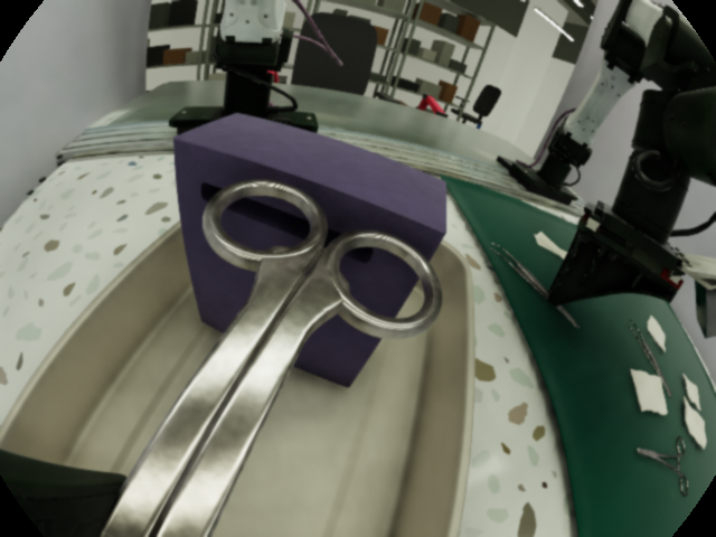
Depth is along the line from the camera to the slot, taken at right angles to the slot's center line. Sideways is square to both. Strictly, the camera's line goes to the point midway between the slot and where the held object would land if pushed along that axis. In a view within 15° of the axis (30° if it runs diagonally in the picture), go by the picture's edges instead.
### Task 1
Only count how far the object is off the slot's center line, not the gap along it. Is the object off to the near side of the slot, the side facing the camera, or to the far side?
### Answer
near
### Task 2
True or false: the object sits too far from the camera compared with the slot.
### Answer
False
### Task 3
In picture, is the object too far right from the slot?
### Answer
Yes
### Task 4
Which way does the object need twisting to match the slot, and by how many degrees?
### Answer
Counterclockwise, 5.2°
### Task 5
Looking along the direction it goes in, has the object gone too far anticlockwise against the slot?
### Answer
No
